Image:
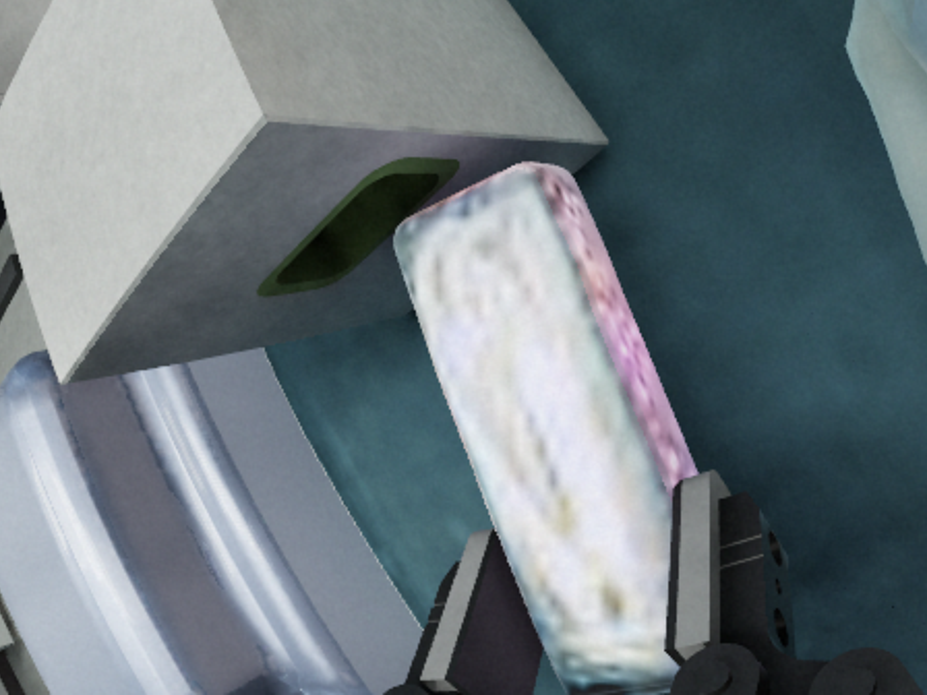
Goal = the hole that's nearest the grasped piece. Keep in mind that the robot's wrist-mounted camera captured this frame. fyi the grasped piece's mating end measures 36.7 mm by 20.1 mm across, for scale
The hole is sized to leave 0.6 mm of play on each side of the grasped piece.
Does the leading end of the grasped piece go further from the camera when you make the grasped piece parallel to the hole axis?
yes
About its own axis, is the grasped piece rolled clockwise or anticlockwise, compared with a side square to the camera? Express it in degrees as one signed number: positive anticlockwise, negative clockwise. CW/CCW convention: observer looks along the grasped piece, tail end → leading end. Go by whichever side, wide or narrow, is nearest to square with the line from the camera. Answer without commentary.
+25
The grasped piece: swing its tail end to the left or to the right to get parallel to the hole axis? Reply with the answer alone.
right
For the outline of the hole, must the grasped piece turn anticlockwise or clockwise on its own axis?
anticlockwise
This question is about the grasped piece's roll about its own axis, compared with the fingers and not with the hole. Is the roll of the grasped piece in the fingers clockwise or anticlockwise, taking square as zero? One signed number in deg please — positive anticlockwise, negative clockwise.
0
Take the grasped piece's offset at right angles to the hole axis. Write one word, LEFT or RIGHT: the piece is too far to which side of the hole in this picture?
RIGHT
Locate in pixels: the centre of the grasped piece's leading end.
[476, 191]
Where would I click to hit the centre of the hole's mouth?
[356, 231]
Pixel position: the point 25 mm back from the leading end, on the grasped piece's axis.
[521, 313]
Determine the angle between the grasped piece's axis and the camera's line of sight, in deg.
78
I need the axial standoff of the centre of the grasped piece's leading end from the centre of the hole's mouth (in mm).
5.4
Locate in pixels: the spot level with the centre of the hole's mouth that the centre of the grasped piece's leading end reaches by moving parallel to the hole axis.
[462, 169]
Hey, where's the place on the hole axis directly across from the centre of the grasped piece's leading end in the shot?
[368, 254]
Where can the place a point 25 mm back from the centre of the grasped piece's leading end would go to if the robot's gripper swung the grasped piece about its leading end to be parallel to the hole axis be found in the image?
[546, 300]
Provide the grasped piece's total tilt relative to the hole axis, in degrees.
13
